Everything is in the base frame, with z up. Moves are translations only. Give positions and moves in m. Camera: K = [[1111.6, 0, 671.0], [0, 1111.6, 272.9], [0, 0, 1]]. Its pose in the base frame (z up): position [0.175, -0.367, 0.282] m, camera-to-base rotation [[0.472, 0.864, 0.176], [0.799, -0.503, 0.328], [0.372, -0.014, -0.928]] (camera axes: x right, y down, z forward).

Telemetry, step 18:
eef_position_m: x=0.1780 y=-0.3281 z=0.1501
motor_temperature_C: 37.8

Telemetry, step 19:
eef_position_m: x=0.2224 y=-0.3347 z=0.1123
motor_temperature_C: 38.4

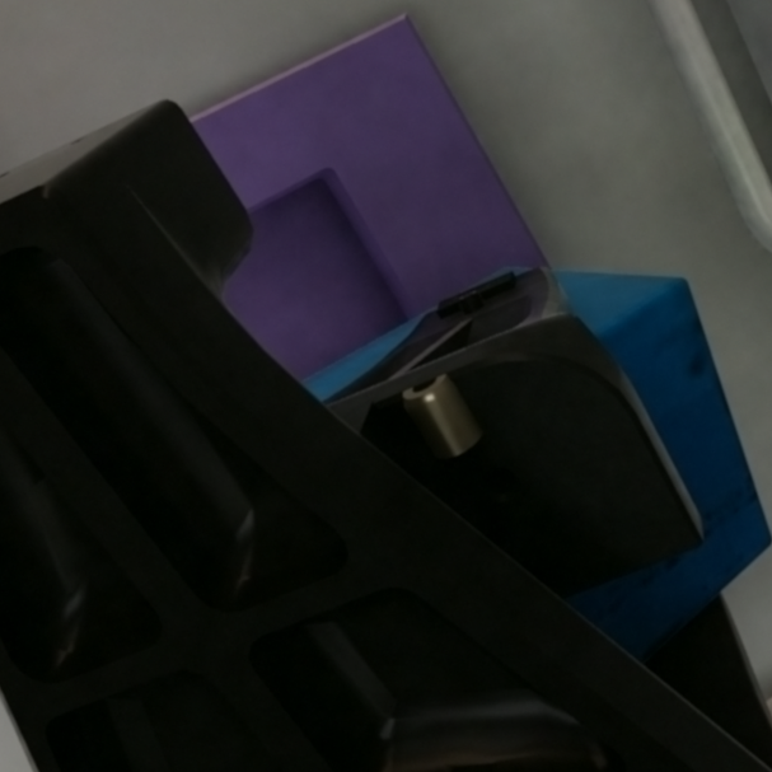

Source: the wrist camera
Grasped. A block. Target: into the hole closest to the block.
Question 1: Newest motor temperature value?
38.4 C
